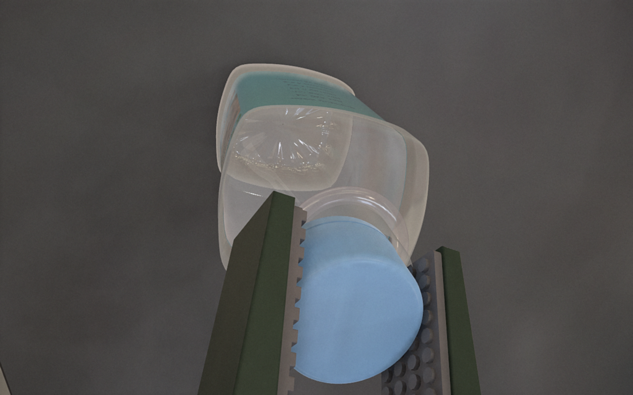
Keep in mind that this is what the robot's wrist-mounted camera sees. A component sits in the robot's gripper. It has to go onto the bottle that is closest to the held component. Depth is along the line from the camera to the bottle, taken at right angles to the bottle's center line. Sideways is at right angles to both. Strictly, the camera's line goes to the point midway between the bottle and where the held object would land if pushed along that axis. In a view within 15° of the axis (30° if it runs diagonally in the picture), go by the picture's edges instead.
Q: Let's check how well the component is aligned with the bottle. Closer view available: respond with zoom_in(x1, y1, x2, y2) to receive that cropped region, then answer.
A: zoom_in(190, 25, 560, 395)
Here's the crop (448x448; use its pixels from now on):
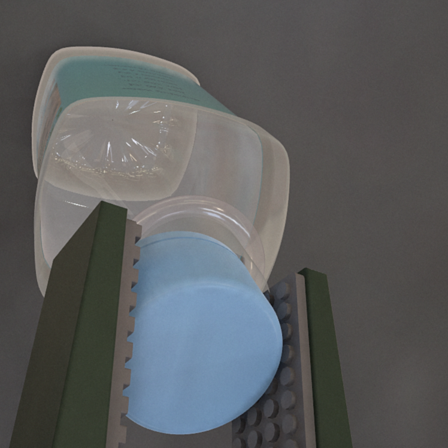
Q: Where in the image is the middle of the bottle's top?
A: [187, 273]
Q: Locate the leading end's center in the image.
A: [170, 305]
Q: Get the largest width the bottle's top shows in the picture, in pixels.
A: 161 px
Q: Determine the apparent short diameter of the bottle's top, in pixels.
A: 143 px
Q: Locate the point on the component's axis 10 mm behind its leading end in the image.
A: [183, 334]
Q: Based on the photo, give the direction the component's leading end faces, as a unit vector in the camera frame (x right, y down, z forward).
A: [-0.22, -0.38, 0.90]
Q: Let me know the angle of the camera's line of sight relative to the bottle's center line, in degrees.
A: 27 degrees
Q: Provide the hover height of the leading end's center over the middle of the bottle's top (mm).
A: 15 mm
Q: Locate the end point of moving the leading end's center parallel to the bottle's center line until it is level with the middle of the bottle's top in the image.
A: [157, 273]
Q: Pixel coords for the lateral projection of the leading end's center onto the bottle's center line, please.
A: [203, 305]
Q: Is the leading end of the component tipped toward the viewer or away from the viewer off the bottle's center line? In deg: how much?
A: toward, 4 degrees
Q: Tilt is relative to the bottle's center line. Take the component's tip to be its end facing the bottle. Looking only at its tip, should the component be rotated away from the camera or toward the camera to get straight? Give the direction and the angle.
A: Away from the camera, 4°
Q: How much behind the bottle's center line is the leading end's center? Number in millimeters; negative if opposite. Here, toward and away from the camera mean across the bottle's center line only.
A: -3
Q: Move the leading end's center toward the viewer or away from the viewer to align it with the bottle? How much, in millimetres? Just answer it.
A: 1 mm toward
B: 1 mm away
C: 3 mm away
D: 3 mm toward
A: C
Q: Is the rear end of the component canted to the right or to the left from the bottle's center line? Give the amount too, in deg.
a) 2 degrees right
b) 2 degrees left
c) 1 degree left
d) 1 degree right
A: a
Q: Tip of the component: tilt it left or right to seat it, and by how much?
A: Right by 2°
